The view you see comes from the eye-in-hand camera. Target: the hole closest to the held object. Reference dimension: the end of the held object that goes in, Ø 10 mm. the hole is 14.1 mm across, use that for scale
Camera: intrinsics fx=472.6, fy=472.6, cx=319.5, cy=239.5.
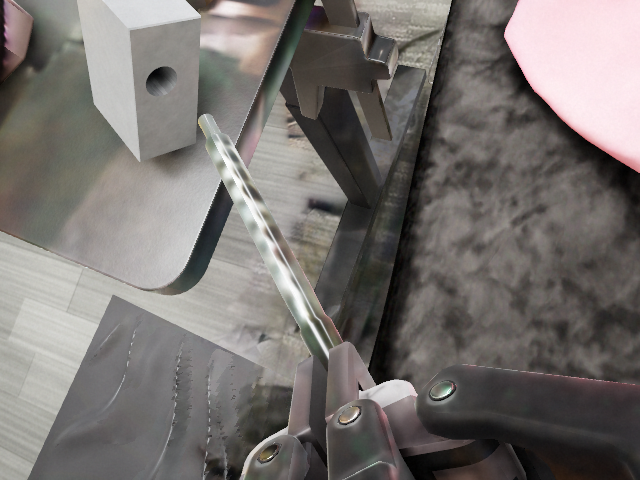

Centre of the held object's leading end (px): (205, 119)
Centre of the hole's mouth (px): (161, 81)
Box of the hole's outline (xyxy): [145, 66, 177, 96]
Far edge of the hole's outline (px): (170, 91)
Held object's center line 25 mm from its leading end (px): (229, 165)
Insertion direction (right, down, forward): [-0.63, -0.69, 0.34]
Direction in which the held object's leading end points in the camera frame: [-0.46, -0.79, 0.39]
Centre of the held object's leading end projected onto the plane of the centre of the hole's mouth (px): (167, 78)
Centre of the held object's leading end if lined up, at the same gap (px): (198, 123)
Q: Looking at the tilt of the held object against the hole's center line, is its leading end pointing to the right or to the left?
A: Right
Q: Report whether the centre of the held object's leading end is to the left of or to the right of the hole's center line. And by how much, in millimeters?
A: 3 mm right
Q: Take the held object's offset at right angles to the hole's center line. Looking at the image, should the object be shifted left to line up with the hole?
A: Yes
